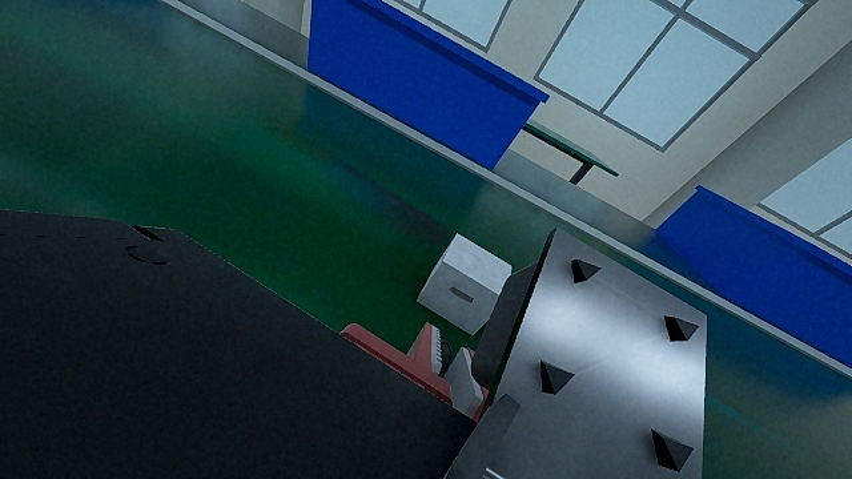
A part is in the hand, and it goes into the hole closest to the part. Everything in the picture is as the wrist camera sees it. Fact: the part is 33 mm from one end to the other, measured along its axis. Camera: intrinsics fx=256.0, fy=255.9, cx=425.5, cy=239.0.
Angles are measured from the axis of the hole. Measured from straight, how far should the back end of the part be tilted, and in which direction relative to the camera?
17°, toward the camera

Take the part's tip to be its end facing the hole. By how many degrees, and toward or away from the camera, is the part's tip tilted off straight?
17 degrees, toward the camera.

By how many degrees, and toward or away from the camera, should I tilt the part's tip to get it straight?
17 degrees, away from the camera.

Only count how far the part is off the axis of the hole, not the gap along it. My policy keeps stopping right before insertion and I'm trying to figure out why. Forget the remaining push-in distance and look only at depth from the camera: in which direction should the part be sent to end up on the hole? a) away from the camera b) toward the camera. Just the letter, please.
b

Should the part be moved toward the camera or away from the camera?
toward the camera

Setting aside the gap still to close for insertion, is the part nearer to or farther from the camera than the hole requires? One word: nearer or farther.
farther
